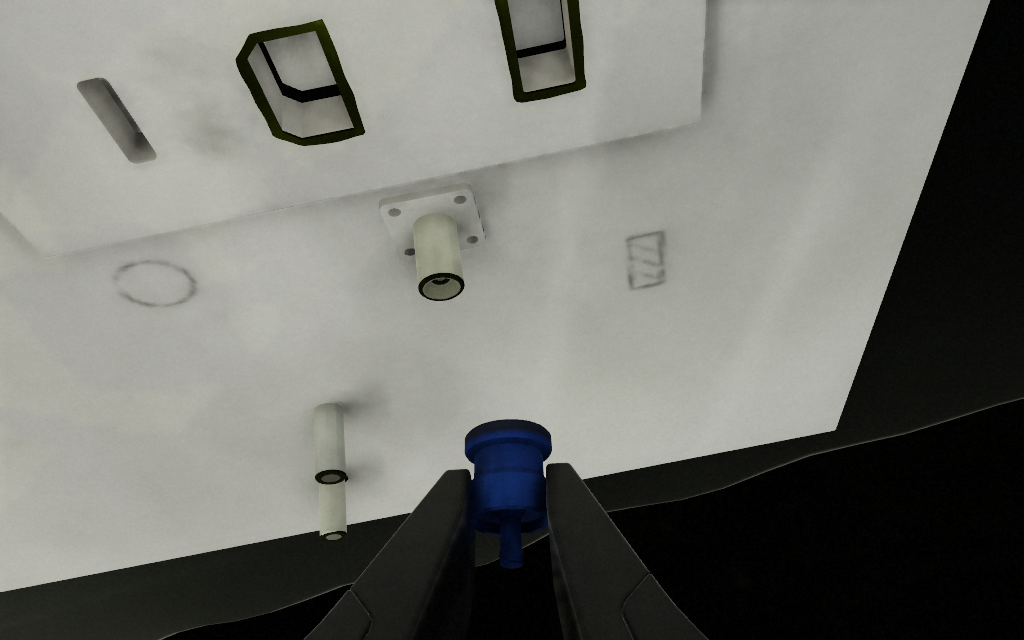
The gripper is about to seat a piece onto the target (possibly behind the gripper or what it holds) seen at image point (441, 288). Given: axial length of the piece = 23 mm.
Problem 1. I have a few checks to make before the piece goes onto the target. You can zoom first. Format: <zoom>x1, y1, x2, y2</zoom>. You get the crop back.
<zoom>270, 70, 750, 550</zoom>
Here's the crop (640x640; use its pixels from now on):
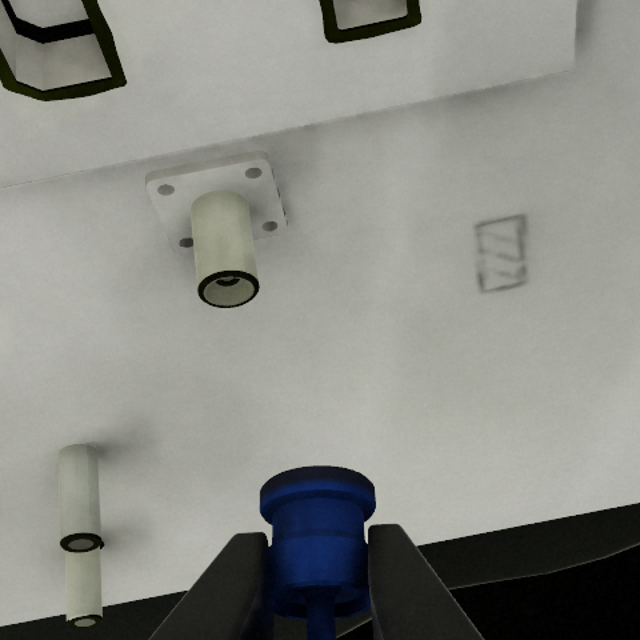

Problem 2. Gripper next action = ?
Swing the piece's rear end 7 degrees right, pivoting on its leading end. Shift the piece 8 mm left and 4 mm to the near side. Then slide it straight on.

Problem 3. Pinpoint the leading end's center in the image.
x=317, y=487

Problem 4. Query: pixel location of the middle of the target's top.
x=229, y=291

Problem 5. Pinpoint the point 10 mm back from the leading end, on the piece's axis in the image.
x=319, y=561

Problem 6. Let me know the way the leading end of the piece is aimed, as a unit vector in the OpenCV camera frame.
[-0.02, -0.84, 0.54]

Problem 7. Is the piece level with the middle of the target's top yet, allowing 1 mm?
no

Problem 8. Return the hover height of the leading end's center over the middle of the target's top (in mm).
30 mm

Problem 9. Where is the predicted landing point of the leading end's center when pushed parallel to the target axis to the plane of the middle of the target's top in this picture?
x=287, y=300
